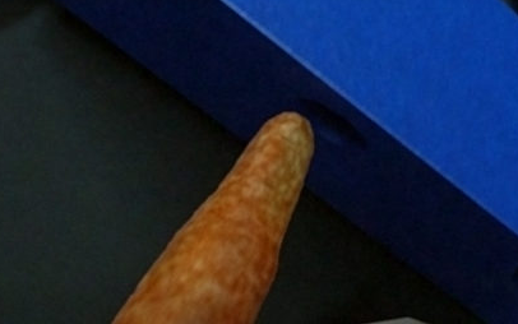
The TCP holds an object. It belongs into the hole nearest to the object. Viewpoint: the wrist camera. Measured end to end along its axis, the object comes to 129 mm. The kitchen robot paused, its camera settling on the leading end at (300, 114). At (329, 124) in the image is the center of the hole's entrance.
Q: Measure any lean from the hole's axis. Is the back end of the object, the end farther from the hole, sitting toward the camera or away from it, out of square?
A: Toward the camera

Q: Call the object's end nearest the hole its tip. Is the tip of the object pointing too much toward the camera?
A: No

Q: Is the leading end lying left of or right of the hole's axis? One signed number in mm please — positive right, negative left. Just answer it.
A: -4.5

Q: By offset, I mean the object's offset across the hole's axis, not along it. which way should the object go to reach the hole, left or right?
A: right

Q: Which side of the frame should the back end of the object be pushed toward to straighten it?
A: Left

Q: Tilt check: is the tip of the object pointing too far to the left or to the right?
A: left

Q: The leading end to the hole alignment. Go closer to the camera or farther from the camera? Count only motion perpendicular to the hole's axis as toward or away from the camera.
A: Farther

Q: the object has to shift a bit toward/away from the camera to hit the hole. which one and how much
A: away, 6.7 mm
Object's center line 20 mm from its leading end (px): (240, 231)
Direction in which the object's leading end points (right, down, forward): [0.46, -0.89, 0.09]
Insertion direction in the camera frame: [0.54, -0.84, 0.02]
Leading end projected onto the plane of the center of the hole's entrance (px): (312, 96)
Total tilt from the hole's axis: 7 degrees
